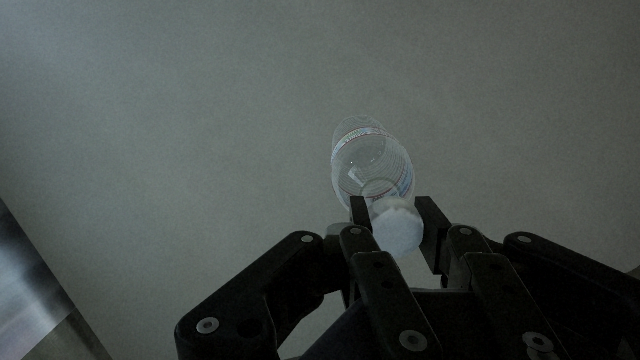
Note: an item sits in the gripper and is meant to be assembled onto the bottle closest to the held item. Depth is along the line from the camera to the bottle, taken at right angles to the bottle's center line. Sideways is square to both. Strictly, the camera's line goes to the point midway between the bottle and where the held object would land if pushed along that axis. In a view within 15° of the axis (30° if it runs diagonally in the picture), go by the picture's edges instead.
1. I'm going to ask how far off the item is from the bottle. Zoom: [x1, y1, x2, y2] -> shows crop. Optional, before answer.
[320, 150, 450, 280]
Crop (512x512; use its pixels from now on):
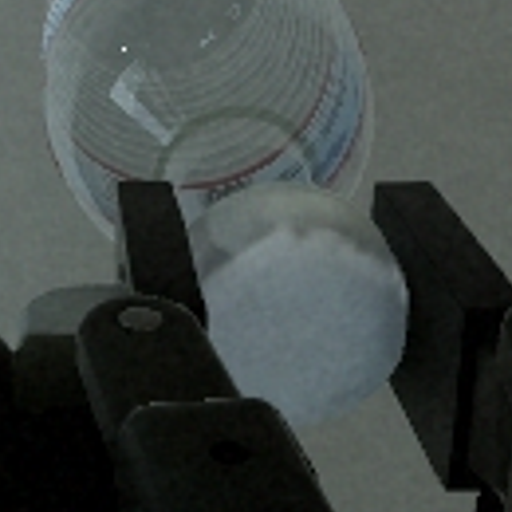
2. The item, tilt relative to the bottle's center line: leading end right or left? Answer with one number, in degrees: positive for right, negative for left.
-1
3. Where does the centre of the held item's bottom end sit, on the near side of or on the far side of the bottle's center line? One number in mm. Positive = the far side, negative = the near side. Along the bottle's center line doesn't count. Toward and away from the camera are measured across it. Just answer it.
-6.7
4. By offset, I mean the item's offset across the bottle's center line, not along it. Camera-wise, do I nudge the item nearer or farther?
farther
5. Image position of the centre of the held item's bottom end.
(277, 285)
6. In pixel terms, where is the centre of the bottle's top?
(245, 211)
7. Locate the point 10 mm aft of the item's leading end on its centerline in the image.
(292, 324)
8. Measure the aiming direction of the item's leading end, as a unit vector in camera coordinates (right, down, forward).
[0.02, -0.33, 0.94]
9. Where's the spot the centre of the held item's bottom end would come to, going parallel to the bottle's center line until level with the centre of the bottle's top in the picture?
(234, 173)
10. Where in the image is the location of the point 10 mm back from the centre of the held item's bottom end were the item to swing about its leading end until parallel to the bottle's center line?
(291, 323)
